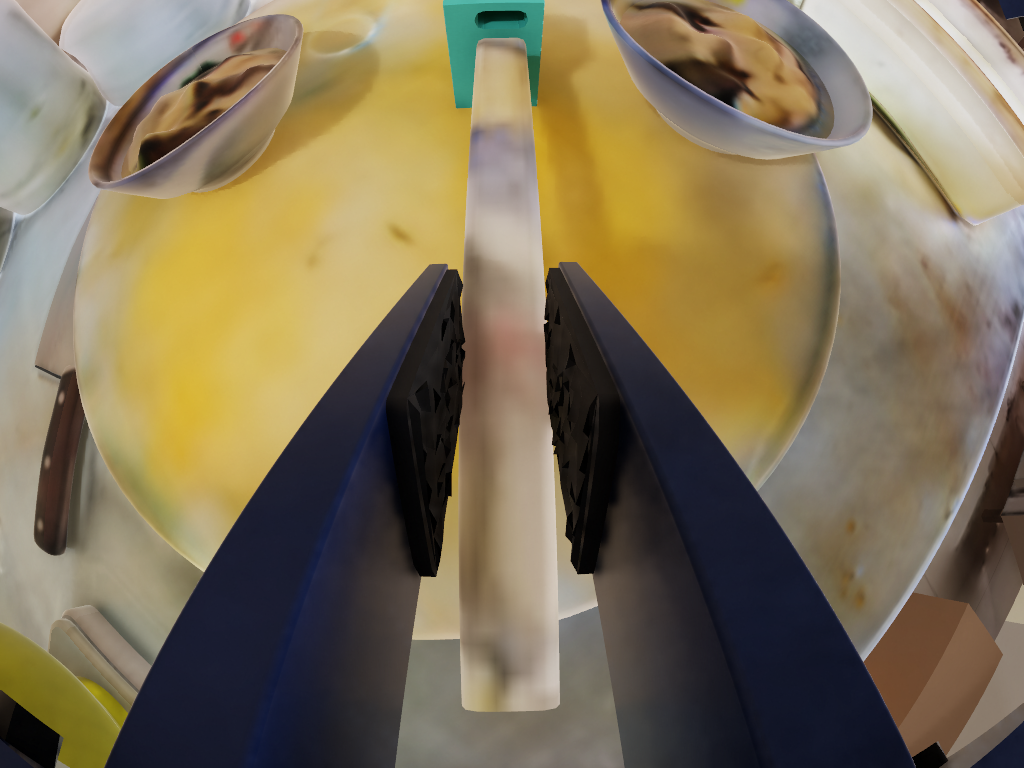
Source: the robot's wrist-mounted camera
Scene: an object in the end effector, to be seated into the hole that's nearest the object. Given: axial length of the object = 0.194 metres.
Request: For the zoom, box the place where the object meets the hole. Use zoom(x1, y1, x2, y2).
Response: zoom(380, 0, 610, 230)
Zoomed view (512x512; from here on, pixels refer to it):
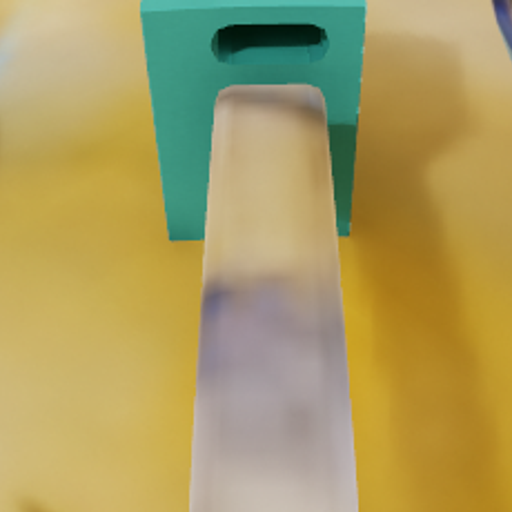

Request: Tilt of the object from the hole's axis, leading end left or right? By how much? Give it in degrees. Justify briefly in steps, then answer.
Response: Leading end at x=270, y=101
50 mm back along its center line: x=271, y=270
If it were straight, that would be at x=275, y=308
The difference has a component of 3.4 px left
At about 7.46 px/mm, that's 3.4 / 7.46 = 0.5 mm
Its rear end leans asin(0.5 / 50) = 1° that way, so its leading end points right
So: Right, 1°

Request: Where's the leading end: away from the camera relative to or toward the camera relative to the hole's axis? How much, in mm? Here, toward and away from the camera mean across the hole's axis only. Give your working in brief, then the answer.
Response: Leading end at x=270, y=101, hole at x=270, y=44
Gap along the axis ≈ 14.6 mm
Pushed straight in, it lands at x=268, y=56
Its miss has a component of 12.1 px away from the camera
Scale that way ≈ 4.37 px/mm
Offset = 12.1 / 4.37 = 2.8 mm
So: Away, 2.8 mm

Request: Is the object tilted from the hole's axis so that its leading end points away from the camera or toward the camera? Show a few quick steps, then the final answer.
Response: Leading end at x=270, y=101
50 mm back along its center line: x=271, y=270
If it were straight, that would be at x=275, y=308
The difference has a component of 35.2 px toward the camera
At about 4.85 px/mm, that's 35.2 / 4.85 = 7.3 mm
Its rear end leans asin(7.3 / 50) = 8° that way, so its leading end points away from the camera
So: Away
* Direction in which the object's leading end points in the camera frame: [-0.02, -0.94, 0.34]
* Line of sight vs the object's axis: 28°
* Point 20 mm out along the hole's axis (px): x=271, y=106
